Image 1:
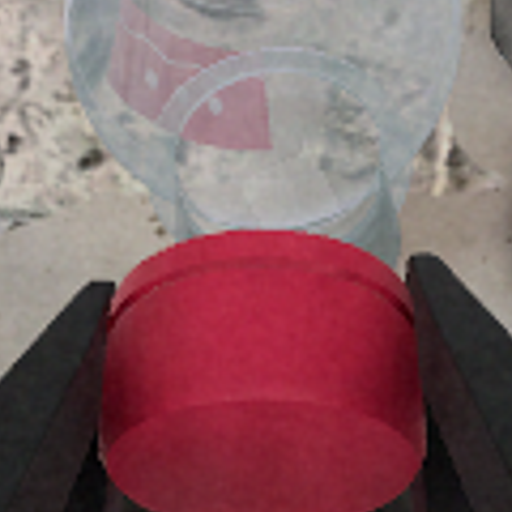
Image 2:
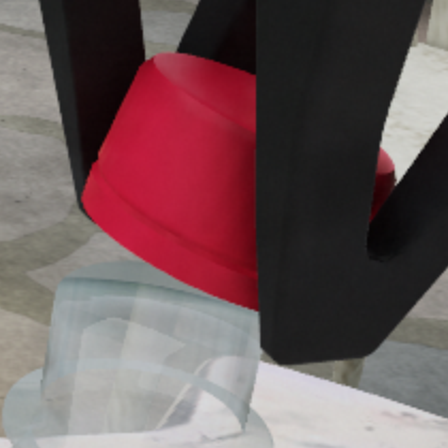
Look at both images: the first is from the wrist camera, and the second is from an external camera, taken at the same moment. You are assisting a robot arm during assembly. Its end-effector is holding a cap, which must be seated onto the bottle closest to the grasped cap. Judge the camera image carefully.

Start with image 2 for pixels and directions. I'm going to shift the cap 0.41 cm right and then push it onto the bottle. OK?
No. That move goes the wrong way. Swing the cap's back end 14° left and 7° closer to the camera, pivoting on its leading end. Shift the cap 0.41 cm left. Then guide it straight on.
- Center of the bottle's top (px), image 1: (288, 250)
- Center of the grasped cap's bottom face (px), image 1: (262, 322)
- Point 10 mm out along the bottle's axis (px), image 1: (295, 309)
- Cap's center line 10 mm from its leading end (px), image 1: (262, 404)
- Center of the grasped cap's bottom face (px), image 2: (209, 249)
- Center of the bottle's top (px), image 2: (161, 308)
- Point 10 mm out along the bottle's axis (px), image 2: (176, 231)
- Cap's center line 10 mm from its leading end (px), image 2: (245, 172)
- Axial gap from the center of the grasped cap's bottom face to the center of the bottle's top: 0.89 cm
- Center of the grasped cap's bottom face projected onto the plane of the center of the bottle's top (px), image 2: (195, 318)
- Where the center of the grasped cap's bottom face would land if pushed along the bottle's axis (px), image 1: (258, 270)

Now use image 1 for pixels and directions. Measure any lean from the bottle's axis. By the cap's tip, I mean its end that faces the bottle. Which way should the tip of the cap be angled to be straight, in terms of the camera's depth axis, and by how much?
Away from the camera, 15°

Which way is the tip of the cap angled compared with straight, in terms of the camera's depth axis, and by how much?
Toward the camera, 15°
